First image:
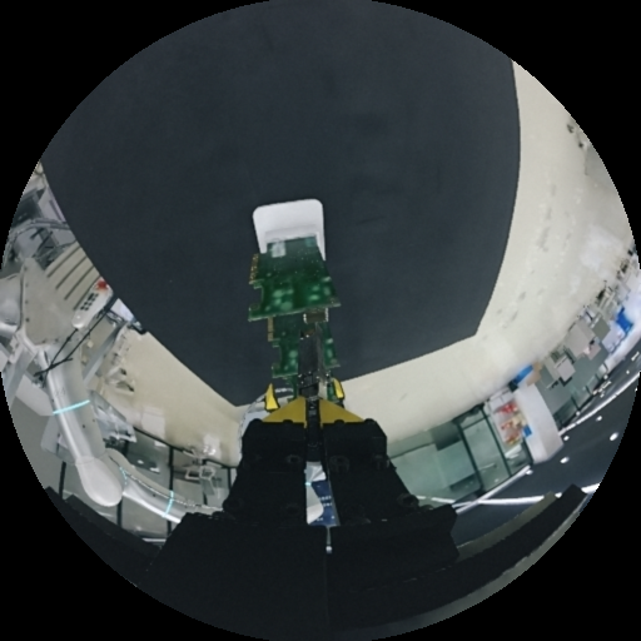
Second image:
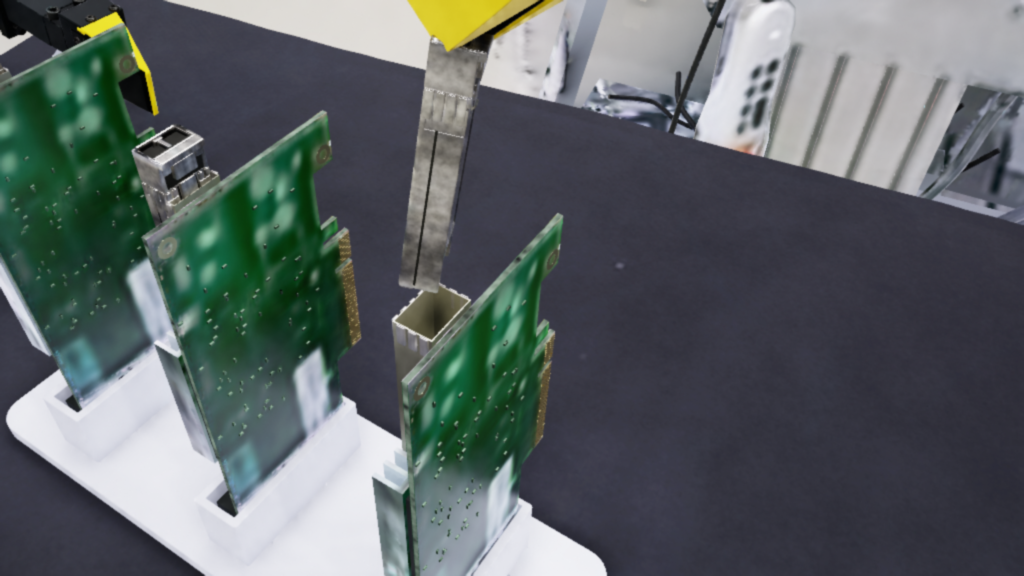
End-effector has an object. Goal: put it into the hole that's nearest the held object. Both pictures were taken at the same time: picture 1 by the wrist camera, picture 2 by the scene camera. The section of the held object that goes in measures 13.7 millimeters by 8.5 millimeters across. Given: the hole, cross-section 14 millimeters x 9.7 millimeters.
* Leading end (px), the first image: [310, 329]
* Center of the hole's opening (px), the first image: [315, 317]
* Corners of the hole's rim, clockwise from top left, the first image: [304, 313], [325, 310], [326, 320], [306, 324]
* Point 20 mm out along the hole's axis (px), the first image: [320, 339]
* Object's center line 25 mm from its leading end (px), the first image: [311, 357]
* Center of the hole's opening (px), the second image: [432, 310]
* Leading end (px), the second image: [423, 271]
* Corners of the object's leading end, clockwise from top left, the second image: [411, 247], [449, 256], [436, 296], [397, 287]
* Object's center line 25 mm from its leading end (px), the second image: [438, 177]
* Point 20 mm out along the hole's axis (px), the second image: [430, 241]
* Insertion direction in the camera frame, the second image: [-0.04, 0.70, 0.71]
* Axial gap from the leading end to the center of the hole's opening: 5 mm
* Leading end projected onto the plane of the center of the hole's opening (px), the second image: [424, 287]
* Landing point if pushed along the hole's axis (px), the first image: [309, 324]
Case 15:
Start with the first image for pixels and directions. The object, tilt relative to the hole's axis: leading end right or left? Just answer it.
Right
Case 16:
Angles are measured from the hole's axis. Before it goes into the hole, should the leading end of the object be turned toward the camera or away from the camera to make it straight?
toward
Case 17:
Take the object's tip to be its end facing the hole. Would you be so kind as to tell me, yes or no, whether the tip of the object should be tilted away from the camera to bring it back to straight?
No
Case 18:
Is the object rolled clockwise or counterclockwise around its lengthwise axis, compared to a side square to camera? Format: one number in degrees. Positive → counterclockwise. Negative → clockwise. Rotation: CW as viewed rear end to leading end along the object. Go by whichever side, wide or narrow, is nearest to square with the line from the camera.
29
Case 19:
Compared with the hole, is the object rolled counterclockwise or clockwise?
Counterclockwise
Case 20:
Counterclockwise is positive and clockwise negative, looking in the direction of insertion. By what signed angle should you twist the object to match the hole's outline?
-24°
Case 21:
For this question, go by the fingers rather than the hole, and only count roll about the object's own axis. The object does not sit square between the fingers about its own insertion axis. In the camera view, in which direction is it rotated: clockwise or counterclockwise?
Counterclockwise
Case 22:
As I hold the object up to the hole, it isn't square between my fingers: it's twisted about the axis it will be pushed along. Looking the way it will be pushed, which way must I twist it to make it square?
Clockwise
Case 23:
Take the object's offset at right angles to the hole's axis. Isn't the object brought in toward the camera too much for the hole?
No
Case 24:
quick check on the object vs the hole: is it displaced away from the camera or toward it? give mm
away from the camera, 5 mm
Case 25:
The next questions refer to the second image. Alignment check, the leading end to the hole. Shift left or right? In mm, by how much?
1 mm right
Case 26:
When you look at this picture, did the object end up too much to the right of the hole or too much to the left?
left
